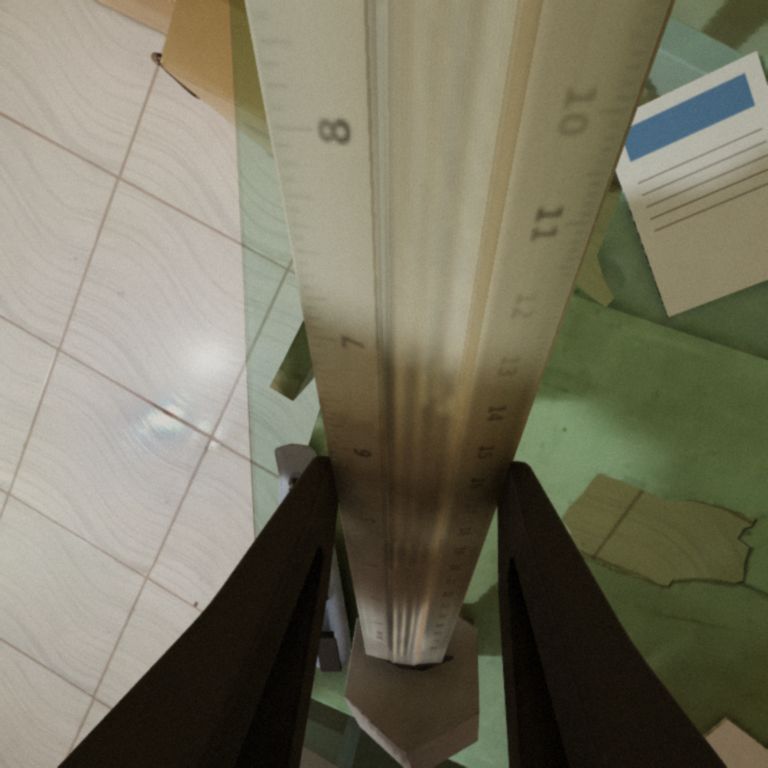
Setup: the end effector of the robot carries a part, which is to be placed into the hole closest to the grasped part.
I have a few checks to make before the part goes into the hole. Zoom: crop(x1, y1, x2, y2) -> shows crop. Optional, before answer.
crop(280, 458, 590, 768)
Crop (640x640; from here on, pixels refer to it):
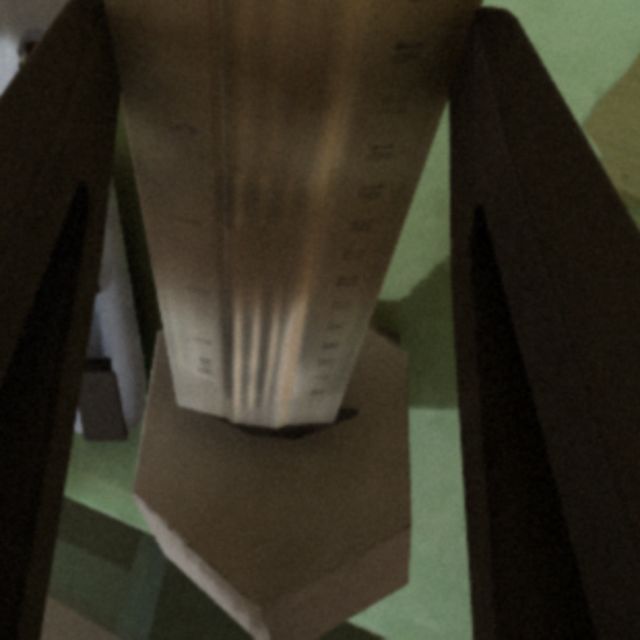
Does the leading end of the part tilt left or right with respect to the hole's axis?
left
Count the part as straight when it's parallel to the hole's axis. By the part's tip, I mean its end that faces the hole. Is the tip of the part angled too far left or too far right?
Too far left
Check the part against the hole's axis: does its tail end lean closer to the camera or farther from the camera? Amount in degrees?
8° closer
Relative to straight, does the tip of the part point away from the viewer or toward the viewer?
away
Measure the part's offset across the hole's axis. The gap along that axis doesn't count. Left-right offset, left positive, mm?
4 mm
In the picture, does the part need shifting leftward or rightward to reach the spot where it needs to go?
It needs shifting rightward.
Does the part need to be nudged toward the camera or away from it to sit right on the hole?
Away from it
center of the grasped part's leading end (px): [255, 417]
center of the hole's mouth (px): [274, 419]
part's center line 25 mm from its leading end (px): [257, 386]
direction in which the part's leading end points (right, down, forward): [0.02, 0.67, 0.74]
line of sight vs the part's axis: 11°
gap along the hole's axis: 16 mm
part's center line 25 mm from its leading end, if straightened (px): [242, 367]
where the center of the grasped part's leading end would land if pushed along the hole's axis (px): [261, 444]
